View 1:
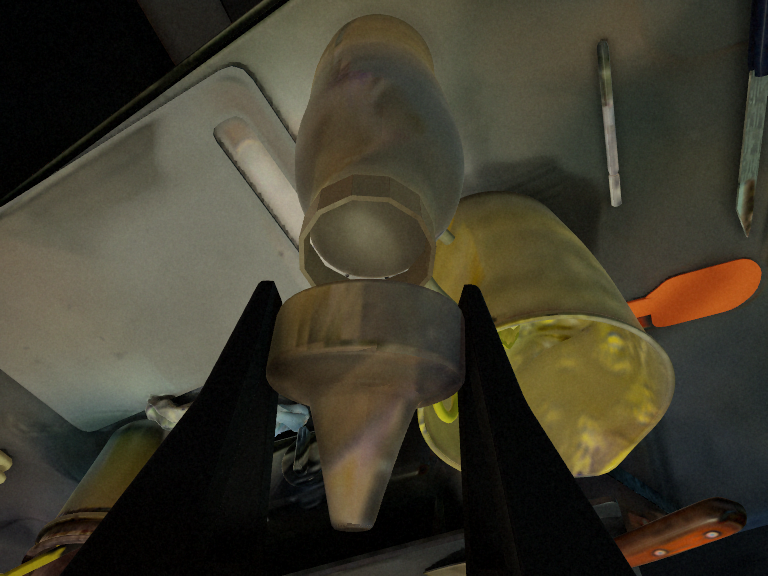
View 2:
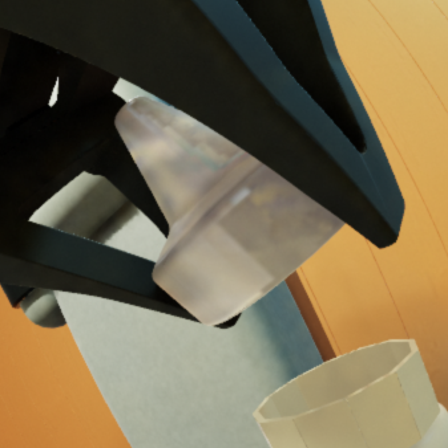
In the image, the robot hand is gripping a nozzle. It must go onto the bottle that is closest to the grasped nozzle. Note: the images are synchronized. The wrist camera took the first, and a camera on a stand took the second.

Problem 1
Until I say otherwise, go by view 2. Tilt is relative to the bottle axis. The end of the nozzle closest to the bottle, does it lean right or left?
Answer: It leans right.
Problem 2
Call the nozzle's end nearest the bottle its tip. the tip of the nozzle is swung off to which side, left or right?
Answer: right
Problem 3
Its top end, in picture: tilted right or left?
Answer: left
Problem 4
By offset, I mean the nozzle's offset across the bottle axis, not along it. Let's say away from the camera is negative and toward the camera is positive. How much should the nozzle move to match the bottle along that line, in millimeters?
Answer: -0.9 mm
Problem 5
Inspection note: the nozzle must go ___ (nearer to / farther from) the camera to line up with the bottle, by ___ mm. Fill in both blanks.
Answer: Farther from, 0.9 mm
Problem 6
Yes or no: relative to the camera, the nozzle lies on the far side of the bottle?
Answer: No
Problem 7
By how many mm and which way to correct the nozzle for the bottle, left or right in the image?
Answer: 1.3 mm left
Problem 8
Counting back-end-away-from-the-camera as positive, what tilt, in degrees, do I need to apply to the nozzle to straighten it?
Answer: 18 degrees
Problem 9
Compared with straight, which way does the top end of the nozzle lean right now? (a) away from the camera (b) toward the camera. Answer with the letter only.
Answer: b
